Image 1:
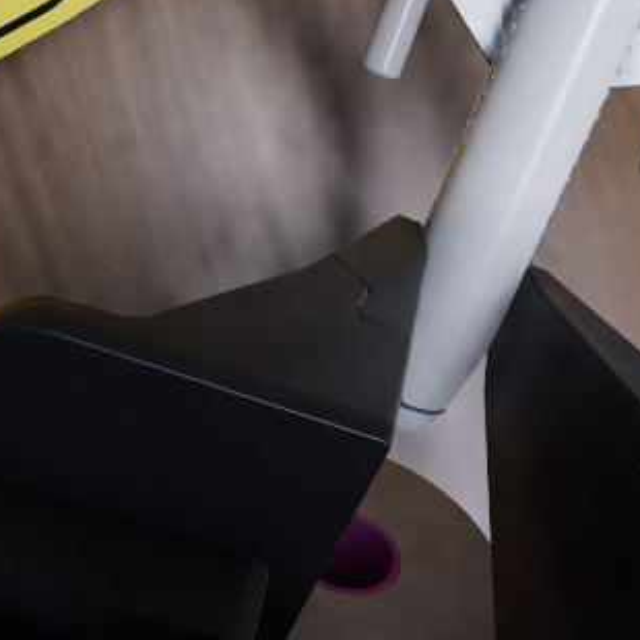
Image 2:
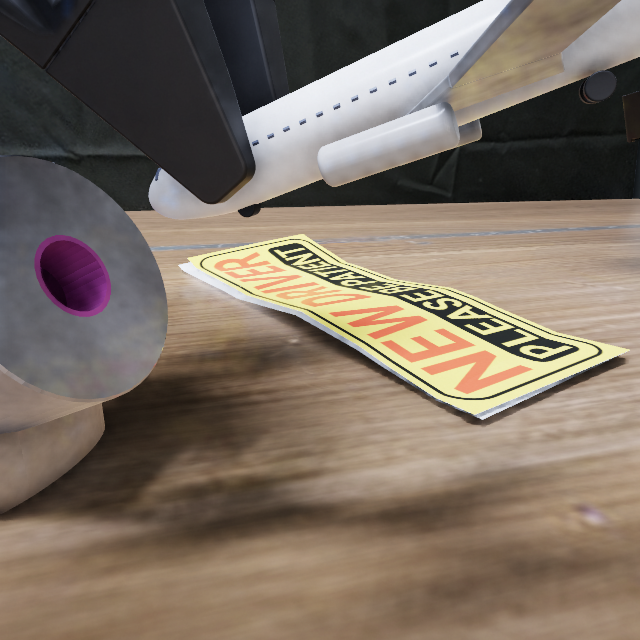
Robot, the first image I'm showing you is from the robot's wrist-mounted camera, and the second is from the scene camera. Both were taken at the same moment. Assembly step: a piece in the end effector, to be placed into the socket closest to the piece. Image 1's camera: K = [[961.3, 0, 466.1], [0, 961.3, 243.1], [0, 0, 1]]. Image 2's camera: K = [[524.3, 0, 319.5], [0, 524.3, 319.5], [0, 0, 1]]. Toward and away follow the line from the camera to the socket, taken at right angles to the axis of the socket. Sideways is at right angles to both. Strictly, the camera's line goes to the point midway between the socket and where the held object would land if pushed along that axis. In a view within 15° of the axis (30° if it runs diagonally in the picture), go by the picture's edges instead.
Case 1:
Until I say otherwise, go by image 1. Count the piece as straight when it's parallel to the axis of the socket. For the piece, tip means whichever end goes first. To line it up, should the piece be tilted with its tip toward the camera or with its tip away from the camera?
Tilt it 6° with its tip away from the camera.

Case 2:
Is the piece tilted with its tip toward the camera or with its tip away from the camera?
It's tilted 6° with its tip toward the camera.

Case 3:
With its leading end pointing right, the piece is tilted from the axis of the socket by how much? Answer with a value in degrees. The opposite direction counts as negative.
-1

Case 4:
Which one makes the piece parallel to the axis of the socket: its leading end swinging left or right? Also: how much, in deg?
right, 1 degree

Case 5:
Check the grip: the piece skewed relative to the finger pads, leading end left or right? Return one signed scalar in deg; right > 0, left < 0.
1

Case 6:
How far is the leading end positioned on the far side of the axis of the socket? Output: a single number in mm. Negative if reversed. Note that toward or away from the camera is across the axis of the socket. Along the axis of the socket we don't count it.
-6.1

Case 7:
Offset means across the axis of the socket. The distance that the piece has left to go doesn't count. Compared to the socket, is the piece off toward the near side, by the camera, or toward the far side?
Toward the near side, 6.1 mm.

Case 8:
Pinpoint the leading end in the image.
[395, 428]

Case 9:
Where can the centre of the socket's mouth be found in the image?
[342, 548]

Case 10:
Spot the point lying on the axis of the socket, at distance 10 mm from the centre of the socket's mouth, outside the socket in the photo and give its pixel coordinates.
[362, 500]

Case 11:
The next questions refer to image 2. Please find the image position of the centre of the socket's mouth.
[75, 275]

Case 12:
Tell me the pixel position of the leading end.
[154, 202]

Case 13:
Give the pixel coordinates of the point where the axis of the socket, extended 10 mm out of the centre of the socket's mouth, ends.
[104, 260]

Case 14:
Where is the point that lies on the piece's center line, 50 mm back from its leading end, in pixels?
[371, 113]

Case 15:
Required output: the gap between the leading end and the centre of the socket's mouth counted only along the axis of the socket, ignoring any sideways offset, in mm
28.4 mm

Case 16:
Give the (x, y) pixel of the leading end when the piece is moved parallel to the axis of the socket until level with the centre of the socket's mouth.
[66, 251]

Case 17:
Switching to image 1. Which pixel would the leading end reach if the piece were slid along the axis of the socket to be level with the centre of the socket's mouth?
[335, 573]

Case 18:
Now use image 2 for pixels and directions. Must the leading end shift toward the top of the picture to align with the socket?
no

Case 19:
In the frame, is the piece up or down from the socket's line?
It's up from the line in the frame.
